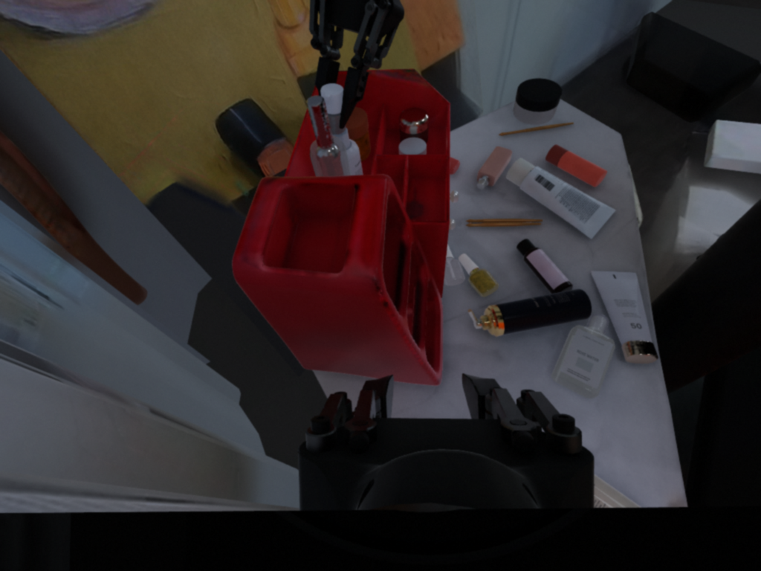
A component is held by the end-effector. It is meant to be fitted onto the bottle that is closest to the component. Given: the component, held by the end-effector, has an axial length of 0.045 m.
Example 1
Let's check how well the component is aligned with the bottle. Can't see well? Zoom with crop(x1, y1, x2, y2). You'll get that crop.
crop(290, 60, 390, 160)
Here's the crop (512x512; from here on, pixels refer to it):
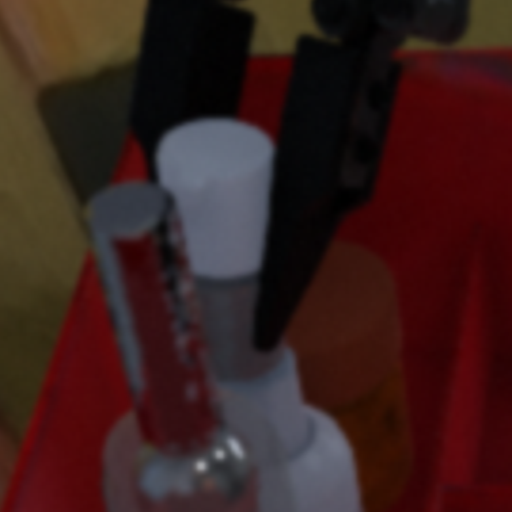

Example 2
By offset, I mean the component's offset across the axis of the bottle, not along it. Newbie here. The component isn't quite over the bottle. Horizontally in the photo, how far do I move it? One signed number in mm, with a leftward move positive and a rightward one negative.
-4 mm

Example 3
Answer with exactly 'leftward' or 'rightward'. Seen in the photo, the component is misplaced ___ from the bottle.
leftward

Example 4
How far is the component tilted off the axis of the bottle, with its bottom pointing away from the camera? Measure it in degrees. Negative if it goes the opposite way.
-1

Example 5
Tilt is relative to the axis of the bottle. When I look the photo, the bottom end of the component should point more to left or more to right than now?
right

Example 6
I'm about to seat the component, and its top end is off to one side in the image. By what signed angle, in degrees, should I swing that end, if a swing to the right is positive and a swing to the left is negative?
-8°

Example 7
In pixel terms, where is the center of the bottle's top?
x=251, y=365

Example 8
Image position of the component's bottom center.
x=229, y=351

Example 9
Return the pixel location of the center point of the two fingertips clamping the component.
x=215, y=335

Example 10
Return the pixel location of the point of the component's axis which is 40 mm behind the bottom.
x=217, y=169

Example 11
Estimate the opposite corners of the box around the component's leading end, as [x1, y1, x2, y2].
[172, 319, 285, 384]

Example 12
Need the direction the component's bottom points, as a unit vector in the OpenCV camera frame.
[-0.04, 0.58, 0.82]

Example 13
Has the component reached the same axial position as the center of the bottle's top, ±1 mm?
No

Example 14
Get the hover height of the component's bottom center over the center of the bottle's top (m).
0.007 m

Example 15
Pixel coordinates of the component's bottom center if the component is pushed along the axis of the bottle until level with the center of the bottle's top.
x=235, y=379

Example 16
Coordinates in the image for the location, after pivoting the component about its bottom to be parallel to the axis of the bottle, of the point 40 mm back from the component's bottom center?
x=191, y=175
